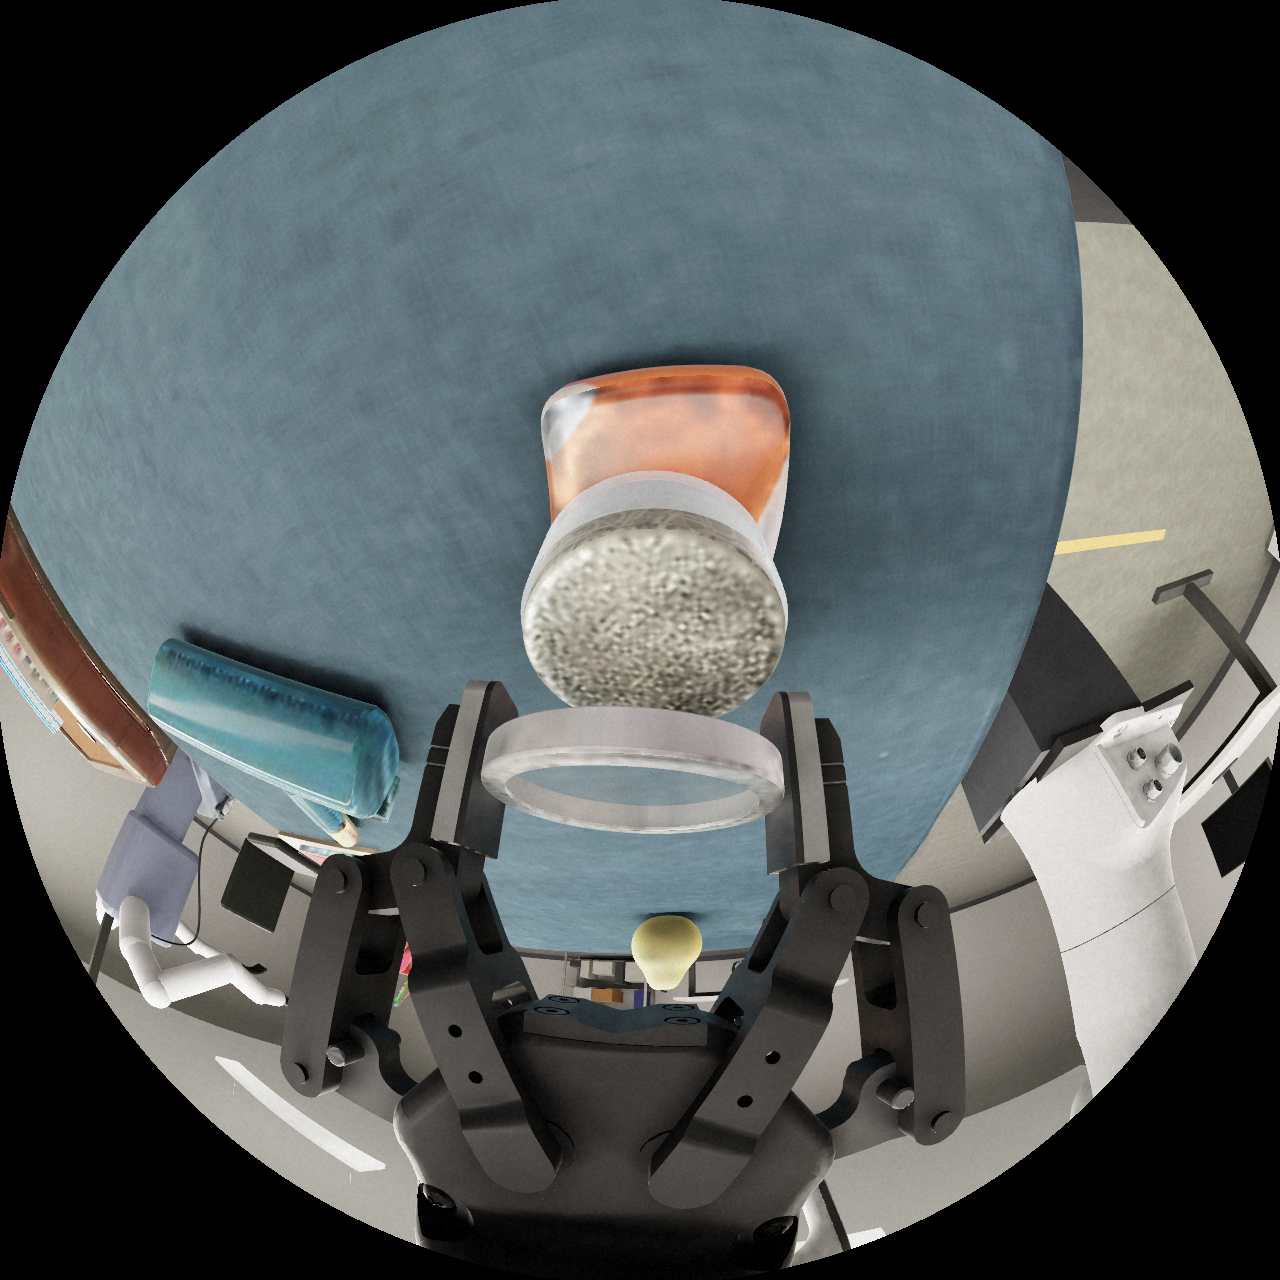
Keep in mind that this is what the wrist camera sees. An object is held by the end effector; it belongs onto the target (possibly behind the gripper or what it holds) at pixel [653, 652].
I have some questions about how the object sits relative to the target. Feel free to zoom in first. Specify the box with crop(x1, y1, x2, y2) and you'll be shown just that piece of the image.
crop(440, 390, 960, 910)
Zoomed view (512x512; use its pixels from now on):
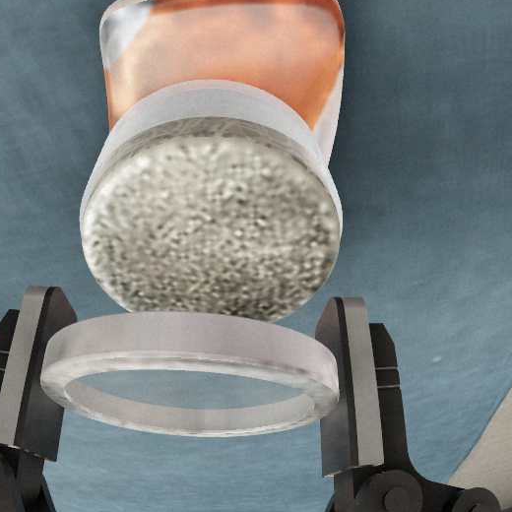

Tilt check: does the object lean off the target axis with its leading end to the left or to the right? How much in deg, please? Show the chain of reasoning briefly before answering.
Leading end at [190, 375]
10 mm back along its center line: [187, 419]
If it were straight, that would be at [188, 416]
The difference has a component of 0.5 px to the left
At about 4.86 px/mm, that's 0.5 / 4.86 = 0.1 mm
Its rear end leans asin(0.1 / 10) = 1° that way, so its leading end points to the right
Final answer: right, 1 degree

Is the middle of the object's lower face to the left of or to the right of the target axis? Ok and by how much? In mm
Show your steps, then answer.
Leading end at [190, 375], target at [209, 258]
Gap along the axis ≈ 17.2 mm
Pushed straight on, it lands at [193, 314]
Its miss has a component of 13.5 px to the left
Scale that way ≈ 4.42 px/mm
Offset = 13.5 / 4.42 = 3.1 mm
Final answer: left, 3.1 mm

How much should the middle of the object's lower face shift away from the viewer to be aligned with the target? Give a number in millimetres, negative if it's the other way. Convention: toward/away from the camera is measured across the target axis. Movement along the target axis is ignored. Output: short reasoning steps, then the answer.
Leading end at [190, 375], target at [209, 258]
Gap along the axis ≈ 17.2 mm
Pushed straight on, it lands at [193, 314]
Its miss has a component of 56.7 px away from the viewer
Scale that way ≈ 3.01 px/mm
Offset = 56.7 / 3.01 = 18.8 mm
Final answer: -18.8

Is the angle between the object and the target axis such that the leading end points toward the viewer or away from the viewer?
toward

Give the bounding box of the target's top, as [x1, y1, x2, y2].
[80, 141, 339, 337]

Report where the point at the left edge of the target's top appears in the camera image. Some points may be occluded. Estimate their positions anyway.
[80, 252]

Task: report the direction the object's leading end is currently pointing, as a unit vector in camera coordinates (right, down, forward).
[0.05, -0.81, 0.58]
